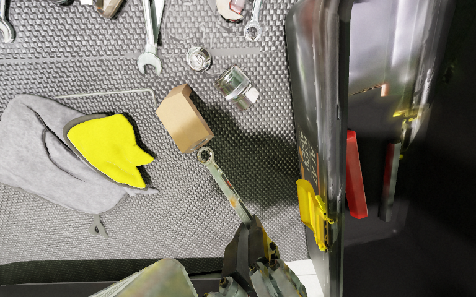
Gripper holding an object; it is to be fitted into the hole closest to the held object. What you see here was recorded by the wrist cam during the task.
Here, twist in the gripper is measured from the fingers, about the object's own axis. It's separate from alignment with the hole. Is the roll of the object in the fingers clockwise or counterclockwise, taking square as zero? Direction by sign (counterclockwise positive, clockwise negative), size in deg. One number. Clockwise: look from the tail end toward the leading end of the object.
+3
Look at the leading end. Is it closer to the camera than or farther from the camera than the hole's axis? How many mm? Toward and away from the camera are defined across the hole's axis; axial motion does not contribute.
Can't tell exactly from this view: somewhere between 12.0 mm closer and 6.0 mm farther. I'd look again from closer, or from another side.
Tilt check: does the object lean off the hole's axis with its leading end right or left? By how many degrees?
right, 1 deg
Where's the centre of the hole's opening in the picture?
(199, 144)
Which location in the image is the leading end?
(200, 148)
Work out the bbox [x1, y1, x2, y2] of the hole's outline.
[191, 139, 206, 149]
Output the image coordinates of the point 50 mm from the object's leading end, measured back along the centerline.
(230, 195)
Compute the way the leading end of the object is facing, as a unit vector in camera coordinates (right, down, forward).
[-0.54, -0.83, 0.12]
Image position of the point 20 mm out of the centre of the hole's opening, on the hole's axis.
(211, 162)
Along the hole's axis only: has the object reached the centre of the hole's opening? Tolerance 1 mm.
no
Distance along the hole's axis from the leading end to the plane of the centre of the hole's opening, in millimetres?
3.4 mm
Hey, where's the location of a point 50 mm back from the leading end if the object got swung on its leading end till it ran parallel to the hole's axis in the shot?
(231, 194)
